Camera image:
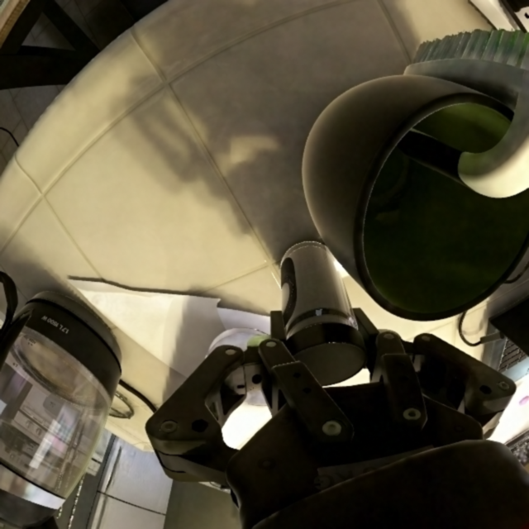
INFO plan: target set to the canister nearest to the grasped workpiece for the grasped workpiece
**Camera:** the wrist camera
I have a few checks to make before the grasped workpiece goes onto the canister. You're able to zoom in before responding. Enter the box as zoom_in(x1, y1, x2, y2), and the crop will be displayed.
zoom_in(250, 250, 400, 400)
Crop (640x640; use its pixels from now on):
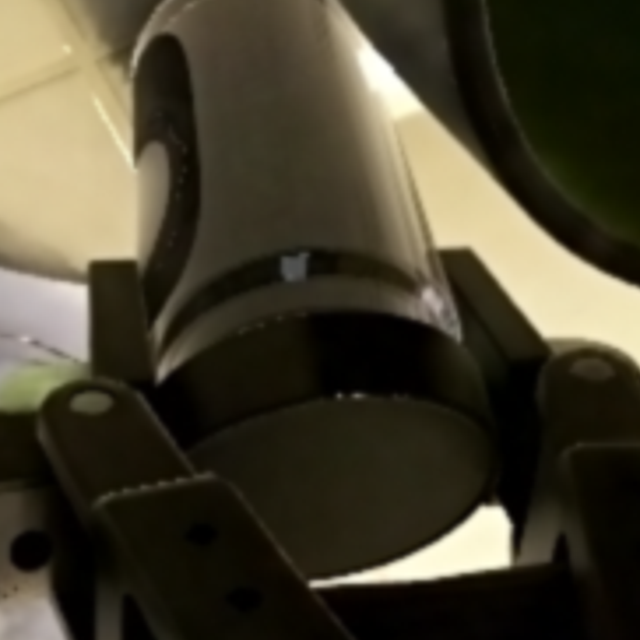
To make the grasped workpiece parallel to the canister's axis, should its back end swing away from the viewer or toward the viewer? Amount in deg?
5° toward
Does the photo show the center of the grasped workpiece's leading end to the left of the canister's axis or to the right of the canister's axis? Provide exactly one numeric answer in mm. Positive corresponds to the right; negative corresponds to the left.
0
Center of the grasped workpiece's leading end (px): [310, 423]
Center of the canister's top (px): [305, 383]
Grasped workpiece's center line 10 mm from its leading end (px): [321, 489]
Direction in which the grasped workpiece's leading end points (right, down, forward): [0.00, -0.60, 0.80]
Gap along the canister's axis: 7 mm
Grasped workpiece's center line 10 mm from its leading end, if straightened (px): [320, 485]
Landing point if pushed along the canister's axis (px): [304, 384]
